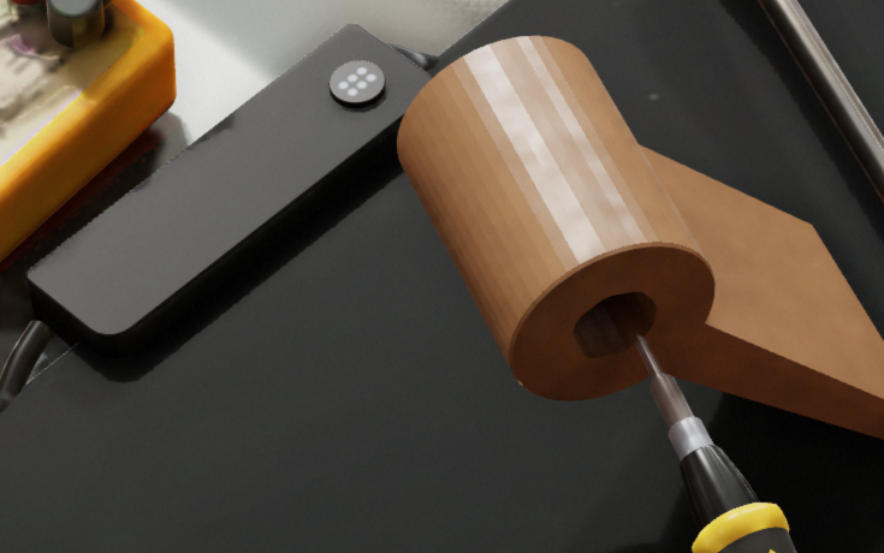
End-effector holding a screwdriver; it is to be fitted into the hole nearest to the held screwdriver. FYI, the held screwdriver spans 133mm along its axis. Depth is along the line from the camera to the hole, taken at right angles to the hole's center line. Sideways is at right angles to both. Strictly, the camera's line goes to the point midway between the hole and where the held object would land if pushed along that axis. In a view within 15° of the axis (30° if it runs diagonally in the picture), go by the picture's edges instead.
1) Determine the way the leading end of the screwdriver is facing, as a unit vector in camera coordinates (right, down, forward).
[-0.39, -0.81, 0.44]

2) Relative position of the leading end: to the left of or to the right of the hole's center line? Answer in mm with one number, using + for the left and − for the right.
-2.2

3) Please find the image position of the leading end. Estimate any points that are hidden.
(636, 332)

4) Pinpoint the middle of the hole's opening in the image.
(614, 325)

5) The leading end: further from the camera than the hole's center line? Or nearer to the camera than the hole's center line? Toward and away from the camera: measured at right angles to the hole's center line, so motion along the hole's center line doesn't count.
further

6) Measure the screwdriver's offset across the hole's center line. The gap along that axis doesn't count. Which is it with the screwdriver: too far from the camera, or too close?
Too far from the camera, 3.2 mm.

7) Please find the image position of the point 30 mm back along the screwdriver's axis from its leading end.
(722, 503)

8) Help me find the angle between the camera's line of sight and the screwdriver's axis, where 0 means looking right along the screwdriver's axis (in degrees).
66.5 degrees

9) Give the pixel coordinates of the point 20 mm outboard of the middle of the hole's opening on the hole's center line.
(670, 424)

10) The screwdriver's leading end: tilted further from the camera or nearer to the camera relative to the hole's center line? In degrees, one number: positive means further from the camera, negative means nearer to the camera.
-11.4

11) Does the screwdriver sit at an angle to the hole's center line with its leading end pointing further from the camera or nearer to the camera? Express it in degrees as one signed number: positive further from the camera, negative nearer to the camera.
-11.4

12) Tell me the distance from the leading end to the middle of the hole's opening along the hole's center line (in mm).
0.9 mm
